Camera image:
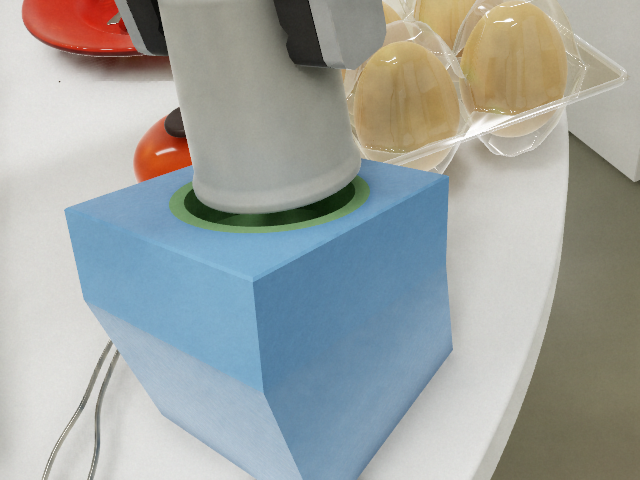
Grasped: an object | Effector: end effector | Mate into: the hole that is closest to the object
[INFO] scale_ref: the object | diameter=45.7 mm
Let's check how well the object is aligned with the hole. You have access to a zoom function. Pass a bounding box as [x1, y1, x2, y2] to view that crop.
[140, 0, 480, 340]
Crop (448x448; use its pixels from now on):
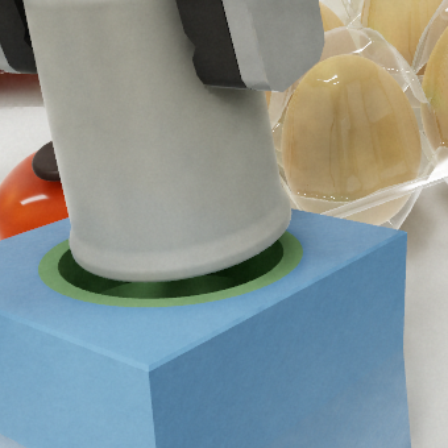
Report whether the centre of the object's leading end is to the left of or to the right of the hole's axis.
right
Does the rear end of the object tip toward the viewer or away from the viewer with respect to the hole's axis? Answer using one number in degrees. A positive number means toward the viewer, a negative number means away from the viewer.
6
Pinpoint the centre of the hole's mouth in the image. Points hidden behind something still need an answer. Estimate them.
(171, 254)
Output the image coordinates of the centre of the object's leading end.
(181, 229)
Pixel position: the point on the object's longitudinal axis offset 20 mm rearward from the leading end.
(163, 136)
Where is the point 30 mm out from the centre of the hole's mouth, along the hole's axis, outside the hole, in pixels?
(159, 109)
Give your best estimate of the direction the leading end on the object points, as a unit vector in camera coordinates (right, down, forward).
[0.15, 0.85, 0.51]
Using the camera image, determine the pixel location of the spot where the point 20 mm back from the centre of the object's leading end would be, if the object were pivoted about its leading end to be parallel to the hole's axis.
(174, 132)
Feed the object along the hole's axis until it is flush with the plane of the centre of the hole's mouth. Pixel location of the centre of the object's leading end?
(183, 252)
